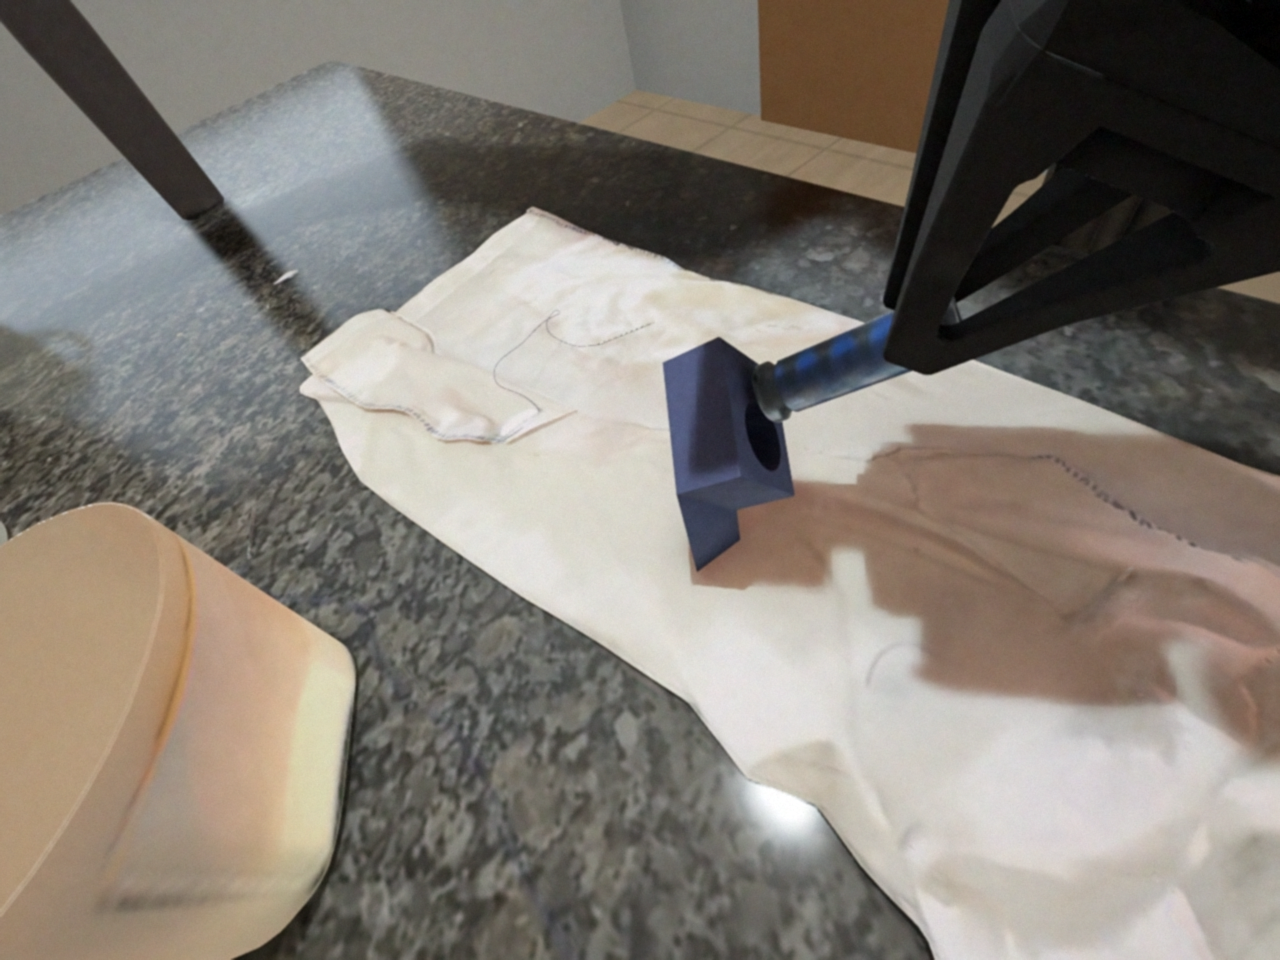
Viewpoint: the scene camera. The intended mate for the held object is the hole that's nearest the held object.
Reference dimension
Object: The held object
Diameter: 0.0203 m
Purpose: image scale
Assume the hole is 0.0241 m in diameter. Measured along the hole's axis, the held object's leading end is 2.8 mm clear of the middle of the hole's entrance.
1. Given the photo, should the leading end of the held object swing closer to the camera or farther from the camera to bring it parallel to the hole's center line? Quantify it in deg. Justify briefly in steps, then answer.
If it were straight, the held object would be seen about 69° from end-on
It's seen about 69° from end-on
Its rear end leans 69 - 69 = 0°
Answer: 0 degrees
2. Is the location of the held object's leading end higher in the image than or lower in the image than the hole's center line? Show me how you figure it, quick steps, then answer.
Leading end at (766, 394), hole at (763, 435)
Gap along the axis ≈ 2.8 mm
Pushed straight in, it lands at (759, 397)
Its miss has a component of 37.7 px up in the image
Scale that way ≈ 3.01 px/mm
Offset = 37.7 / 3.01 = 12.5 mm
Answer: Higher
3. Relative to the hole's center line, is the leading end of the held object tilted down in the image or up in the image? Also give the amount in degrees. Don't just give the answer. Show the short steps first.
Leading end at (766, 394)
50 mm back along its center line: (926, 331)
If it were straight, that would be at (928, 335)
The difference has a component of 3.8 px up in the image
At about 3.58 px/mm, that's 3.8 / 3.58 = 1.1 mm
Its rear end leans asin(1.1 / 50) = 1° that way, so its leading end points down in the image
Answer: 1 degree down
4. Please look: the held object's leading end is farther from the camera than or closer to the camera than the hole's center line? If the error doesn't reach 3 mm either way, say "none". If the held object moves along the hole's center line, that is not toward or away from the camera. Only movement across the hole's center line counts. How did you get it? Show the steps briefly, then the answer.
Leading end at (766, 394), hole at (763, 435)
Gap along the axis ≈ 2.8 mm
Pushed straight in, it lands at (759, 397)
Its miss has a component of 7.9 px farther from the camera
Scale that way ≈ 1.18 px/mm
Offset = 7.9 / 1.18 = 6.7 mm
Answer: Farther
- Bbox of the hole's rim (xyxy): [744, 400, 780, 471]
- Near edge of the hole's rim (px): (749, 441)
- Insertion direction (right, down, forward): [-0.77, 0.24, 0.59]
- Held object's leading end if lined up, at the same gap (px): (771, 433)
